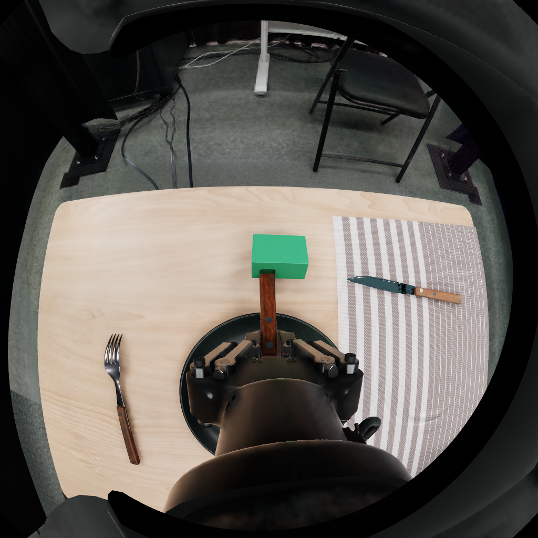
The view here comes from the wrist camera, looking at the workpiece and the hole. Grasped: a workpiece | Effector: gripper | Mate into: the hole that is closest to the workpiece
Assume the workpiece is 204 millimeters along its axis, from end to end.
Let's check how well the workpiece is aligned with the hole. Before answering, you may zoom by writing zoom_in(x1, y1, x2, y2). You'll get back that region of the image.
zoom_in(230, 240, 330, 340)
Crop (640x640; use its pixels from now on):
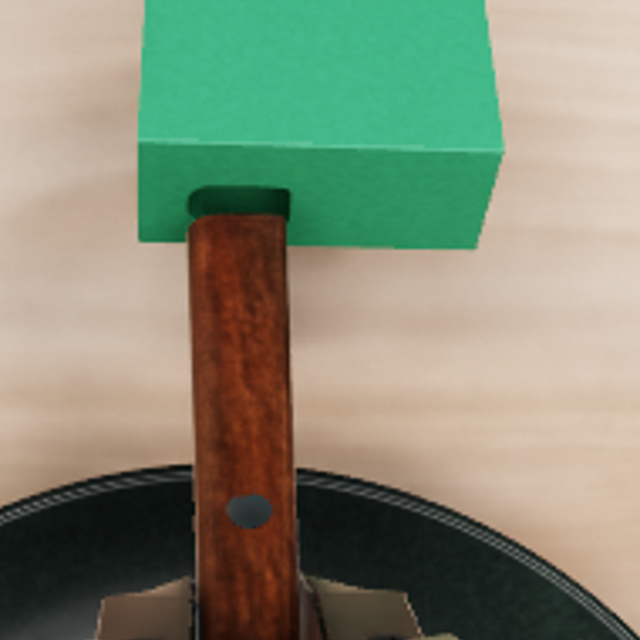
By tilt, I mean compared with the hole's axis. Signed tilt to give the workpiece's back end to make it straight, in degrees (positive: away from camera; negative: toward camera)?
+9°
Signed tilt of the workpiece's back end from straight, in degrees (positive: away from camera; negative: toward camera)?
-9°
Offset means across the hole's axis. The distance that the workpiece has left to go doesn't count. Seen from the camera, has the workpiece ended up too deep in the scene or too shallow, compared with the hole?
Too deep
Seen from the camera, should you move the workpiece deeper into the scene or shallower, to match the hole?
Shallower
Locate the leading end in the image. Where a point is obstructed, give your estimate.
(236, 231)
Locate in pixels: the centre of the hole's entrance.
(238, 206)
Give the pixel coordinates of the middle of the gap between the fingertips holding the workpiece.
(245, 586)
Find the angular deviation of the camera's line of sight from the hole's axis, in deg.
54
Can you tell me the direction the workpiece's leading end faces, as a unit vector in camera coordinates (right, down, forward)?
[-0.03, -0.70, 0.72]
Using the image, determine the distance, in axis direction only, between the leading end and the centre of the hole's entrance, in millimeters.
3
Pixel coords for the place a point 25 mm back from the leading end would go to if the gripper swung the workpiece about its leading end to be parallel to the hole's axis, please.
(236, 356)
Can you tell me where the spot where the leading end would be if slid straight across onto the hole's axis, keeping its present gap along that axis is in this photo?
(238, 219)
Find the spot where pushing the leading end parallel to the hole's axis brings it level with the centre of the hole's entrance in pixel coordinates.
(236, 218)
